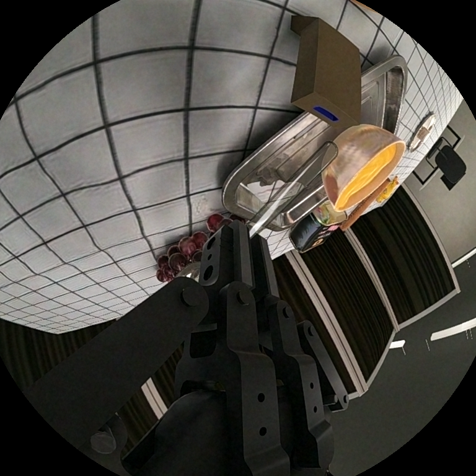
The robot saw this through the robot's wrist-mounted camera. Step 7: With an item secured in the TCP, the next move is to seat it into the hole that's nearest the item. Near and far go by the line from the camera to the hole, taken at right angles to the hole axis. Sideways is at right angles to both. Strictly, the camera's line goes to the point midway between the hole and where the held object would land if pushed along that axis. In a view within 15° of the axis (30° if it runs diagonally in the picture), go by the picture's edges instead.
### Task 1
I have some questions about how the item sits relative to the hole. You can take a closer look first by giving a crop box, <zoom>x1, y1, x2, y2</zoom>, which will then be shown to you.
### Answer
<zoom>260, 60, 410, 210</zoom>
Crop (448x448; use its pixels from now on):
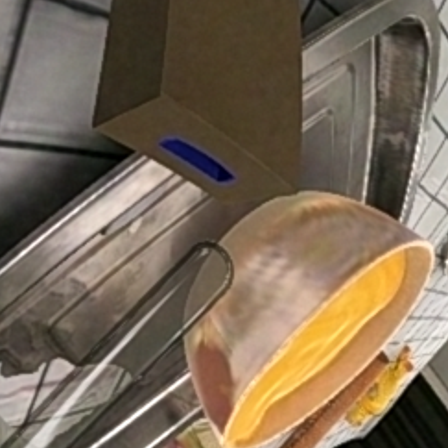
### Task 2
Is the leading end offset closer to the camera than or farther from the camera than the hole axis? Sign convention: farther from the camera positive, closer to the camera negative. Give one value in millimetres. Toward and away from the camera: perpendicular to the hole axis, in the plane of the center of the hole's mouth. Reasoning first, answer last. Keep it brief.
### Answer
Leading end at (227, 252), hole at (200, 160)
Gap along the axis ≈ 13.1 mm
Pushed straight in, it lands at (236, 182)
Its miss has a component of 13.4 px farther from the camera
Scale that way ≈ 2.73 px/mm
Offset = 13.4 / 2.73 = 4.9 mm
Answer: +4.9
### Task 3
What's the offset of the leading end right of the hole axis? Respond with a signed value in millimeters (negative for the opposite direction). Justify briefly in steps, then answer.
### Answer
Leading end at (227, 252), hole at (200, 160)
Gap along the axis ≈ 13.1 mm
Pushed straight in, it lands at (236, 182)
Its miss has a component of 38.7 px right
Scale that way ≈ 6.18 px/mm
Offset = 38.7 / 6.18 = 6.3 mm
Answer: +6.3
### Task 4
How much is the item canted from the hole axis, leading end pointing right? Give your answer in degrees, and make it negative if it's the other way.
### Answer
+32
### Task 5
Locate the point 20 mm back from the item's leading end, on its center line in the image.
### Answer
(146, 335)
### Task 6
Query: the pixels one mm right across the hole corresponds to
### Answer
6.3
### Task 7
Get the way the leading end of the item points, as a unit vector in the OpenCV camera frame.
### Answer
[0.64, -0.65, -0.40]
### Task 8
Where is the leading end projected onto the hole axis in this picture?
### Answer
(190, 232)
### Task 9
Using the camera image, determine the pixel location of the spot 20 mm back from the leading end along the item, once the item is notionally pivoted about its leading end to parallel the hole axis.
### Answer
(206, 370)
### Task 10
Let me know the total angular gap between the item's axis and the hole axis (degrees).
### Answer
32
